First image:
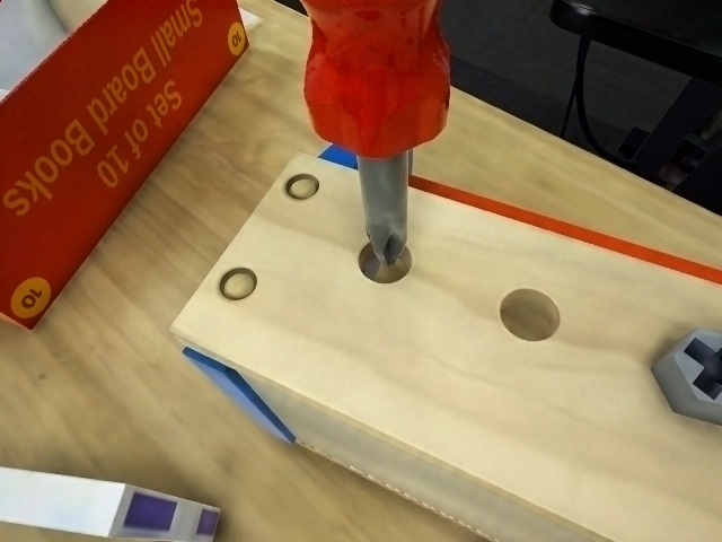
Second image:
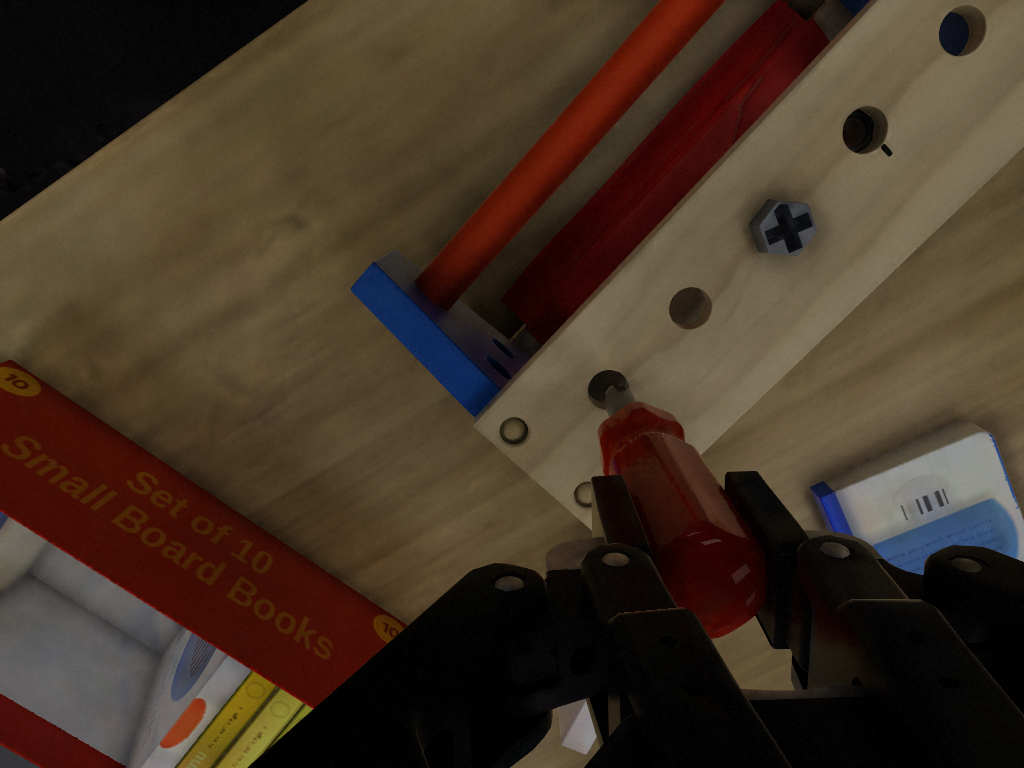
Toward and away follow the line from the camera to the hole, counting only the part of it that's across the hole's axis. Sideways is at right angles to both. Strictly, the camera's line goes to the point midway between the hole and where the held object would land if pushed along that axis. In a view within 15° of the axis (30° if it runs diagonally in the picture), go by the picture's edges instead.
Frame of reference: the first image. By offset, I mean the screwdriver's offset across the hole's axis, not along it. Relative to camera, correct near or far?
Far
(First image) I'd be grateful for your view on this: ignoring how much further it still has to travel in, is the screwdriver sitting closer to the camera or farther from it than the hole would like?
closer
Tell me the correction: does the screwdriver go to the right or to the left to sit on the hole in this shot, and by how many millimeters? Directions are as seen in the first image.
To the left, 0.9 millimeters
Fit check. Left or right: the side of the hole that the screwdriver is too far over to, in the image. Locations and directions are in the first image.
Right
